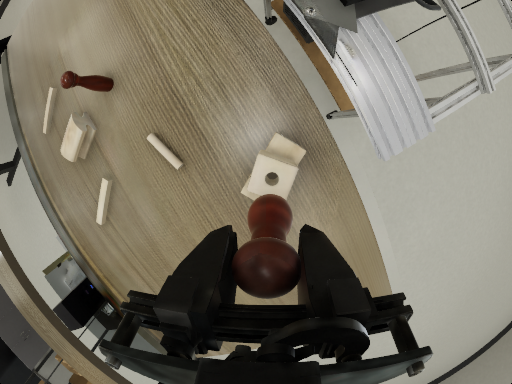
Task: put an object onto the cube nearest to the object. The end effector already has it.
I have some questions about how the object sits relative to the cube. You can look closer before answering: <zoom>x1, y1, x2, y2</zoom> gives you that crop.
<zoom>180, 130, 400, 350</zoom>
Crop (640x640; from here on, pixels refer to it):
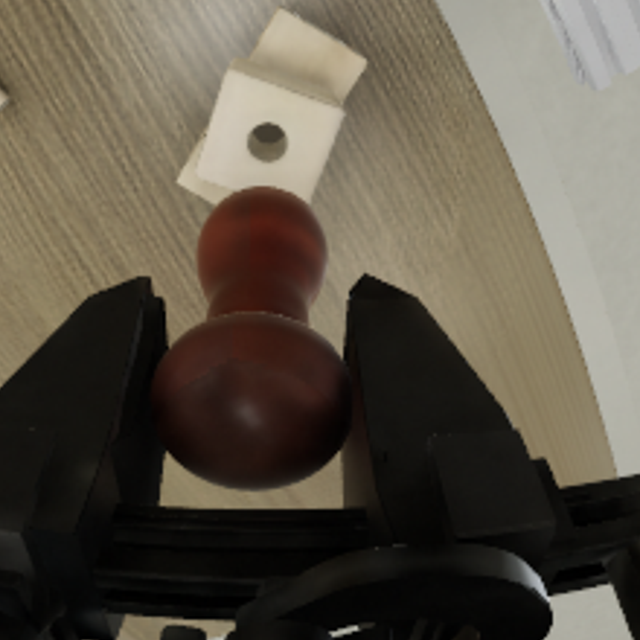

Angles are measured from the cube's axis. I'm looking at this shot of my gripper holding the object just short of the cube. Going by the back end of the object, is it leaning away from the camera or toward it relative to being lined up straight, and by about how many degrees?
Away from the camera, 6°

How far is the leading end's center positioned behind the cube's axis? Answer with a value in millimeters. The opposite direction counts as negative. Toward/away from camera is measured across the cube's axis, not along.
11
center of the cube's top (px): (267, 144)
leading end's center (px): (263, 239)
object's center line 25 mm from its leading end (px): (258, 312)
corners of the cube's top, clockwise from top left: (227, 67), (347, 110), (305, 216), (189, 176)
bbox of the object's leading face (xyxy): [202, 184, 323, 289]
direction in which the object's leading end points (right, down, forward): [0.09, -0.40, 0.91]

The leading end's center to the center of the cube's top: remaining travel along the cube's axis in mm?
Unclear from nearly end-on: roughly 29 to 46 mm. A side view would settle it.
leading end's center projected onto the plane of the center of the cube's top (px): (266, 187)
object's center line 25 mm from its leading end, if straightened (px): (259, 298)
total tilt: 6°
